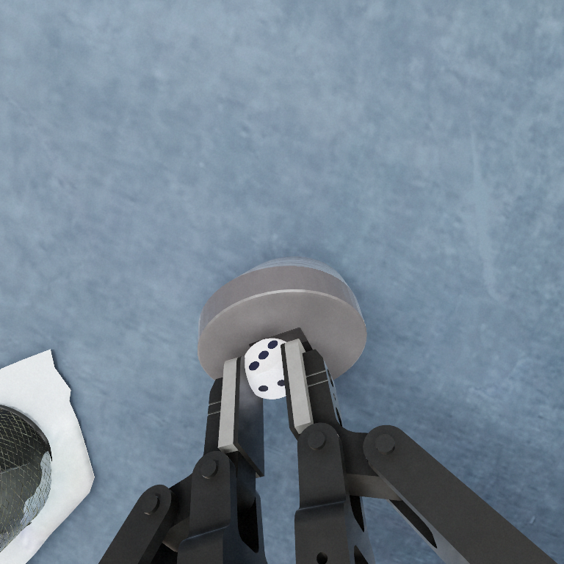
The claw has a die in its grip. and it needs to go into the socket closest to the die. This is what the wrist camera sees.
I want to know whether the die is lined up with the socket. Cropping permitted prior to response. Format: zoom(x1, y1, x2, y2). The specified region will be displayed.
zoom(170, 270, 370, 470)
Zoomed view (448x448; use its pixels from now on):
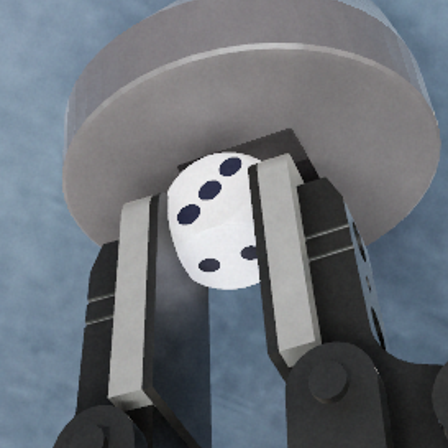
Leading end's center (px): [227, 184]
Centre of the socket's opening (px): [254, 180]
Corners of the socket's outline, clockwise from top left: [175, 166], [291, 127], [329, 194], [221, 228]
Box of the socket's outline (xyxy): [175, 127, 329, 228]
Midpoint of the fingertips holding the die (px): [228, 243]
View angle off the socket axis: 53.3°
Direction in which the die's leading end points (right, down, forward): [-0.05, -0.61, 0.79]
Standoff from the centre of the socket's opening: 5.0 mm
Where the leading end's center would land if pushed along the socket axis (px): [224, 161]
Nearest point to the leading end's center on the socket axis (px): [257, 203]
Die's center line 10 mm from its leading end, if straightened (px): [232, 231]

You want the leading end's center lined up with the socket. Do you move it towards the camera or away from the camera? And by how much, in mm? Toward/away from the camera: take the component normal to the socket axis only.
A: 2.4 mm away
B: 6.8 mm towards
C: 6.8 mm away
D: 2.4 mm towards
C

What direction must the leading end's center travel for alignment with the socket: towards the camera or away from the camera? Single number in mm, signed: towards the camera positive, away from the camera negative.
-6.8

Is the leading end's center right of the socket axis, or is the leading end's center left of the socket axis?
Left

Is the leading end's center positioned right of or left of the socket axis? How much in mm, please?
5.1 mm left

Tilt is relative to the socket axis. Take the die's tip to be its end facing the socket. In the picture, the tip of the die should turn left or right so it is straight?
left

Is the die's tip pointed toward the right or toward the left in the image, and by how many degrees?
Toward the right, 3.0°

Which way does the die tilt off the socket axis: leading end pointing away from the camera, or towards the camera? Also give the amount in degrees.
6.2° away

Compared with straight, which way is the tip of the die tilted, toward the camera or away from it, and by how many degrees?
Away from the camera, 6.2°
